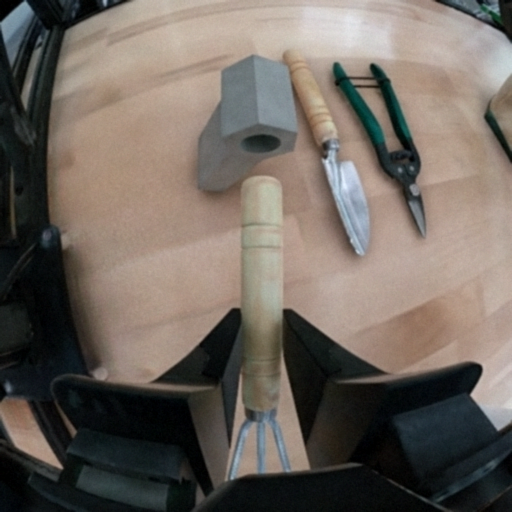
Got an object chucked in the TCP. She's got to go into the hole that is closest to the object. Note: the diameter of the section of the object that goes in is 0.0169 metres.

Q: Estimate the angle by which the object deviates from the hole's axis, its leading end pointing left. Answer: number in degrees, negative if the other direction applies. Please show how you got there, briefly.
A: Leading end at (261, 179)
50 mm back along its center line: (261, 300)
If it were straight, that would be at (268, 300)
The difference has a component of 7.4 px left
At about 2.48 px/mm, that's 7.4 / 2.48 = 3.0 mm
Its rear end leans asin(3.0 / 50) = 3° that way, so its leading end points right
So: -3

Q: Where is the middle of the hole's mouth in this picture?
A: (260, 144)

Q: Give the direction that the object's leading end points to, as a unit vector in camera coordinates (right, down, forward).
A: [0.00, -1.00, 0.05]

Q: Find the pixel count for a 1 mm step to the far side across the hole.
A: 1.0

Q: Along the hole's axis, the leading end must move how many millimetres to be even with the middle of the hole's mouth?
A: 17.1 mm

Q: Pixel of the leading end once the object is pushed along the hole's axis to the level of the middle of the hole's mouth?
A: (259, 144)
